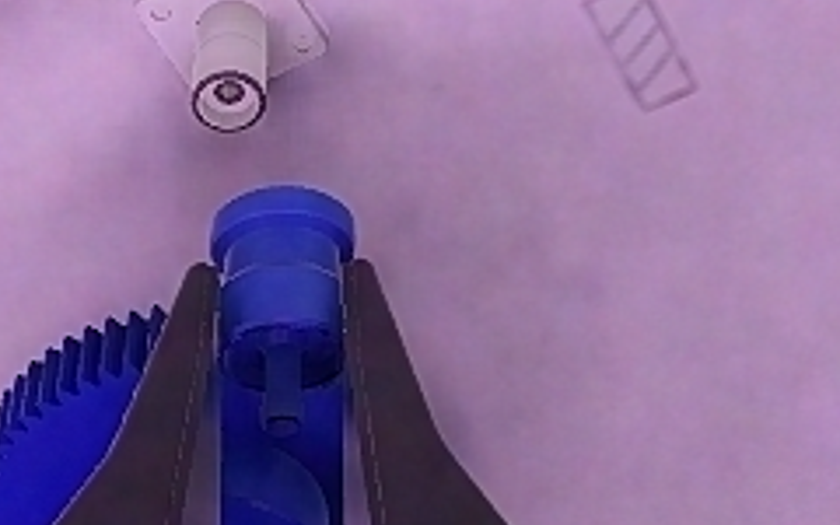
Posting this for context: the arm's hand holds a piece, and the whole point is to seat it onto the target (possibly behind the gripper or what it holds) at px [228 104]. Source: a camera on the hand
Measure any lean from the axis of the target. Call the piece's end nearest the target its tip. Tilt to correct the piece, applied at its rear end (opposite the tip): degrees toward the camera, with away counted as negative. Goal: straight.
15°

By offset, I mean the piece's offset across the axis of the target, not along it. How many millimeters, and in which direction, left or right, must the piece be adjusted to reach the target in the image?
6.0 mm, left

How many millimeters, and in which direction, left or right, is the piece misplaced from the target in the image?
6.0 mm, right
